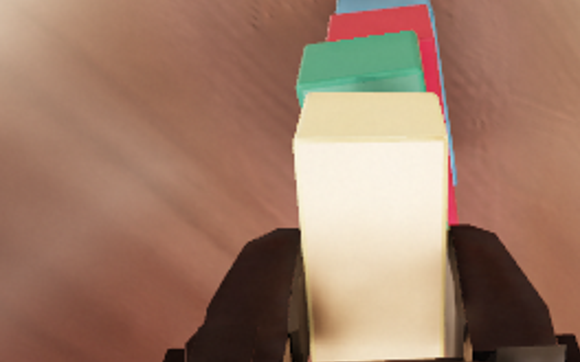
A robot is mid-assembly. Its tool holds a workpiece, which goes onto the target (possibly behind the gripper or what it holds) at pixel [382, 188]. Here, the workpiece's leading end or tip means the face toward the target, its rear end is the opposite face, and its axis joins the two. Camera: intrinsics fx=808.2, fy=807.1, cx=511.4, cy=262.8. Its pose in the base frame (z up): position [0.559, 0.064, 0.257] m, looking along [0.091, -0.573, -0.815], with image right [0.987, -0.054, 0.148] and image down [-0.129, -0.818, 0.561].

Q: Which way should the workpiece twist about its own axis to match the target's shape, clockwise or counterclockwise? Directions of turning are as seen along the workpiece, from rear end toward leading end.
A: counterclockwise
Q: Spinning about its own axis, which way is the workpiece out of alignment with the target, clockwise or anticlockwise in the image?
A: It's out clockwise.
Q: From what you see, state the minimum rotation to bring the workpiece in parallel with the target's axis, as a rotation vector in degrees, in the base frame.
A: [5, -1, 0]
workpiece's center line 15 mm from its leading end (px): [377, 247]
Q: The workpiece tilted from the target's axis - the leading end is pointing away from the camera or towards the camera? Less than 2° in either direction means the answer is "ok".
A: away
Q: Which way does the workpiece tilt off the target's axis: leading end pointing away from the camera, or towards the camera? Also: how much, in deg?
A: away, 6°
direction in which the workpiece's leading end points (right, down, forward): [-0.16, -0.48, 0.86]
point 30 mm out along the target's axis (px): [384, 254]
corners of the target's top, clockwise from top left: [292, 85], [423, 66], [457, 275], [347, 292]
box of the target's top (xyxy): [292, 66, 457, 292]
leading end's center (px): [376, 218]
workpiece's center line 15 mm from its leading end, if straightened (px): [376, 253]
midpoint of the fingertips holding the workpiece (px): [376, 267]
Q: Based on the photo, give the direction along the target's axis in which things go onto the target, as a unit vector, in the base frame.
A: [0.00, 0.00, -1.00]
